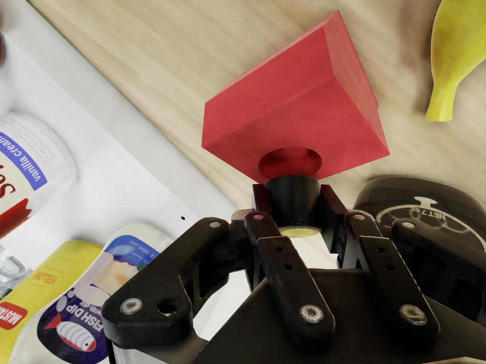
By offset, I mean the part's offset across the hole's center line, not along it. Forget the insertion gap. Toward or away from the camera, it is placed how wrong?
Too far away from the camera
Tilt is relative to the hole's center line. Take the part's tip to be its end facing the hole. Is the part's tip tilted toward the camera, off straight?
Yes.
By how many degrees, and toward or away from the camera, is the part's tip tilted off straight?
6.3 degrees, toward the camera.
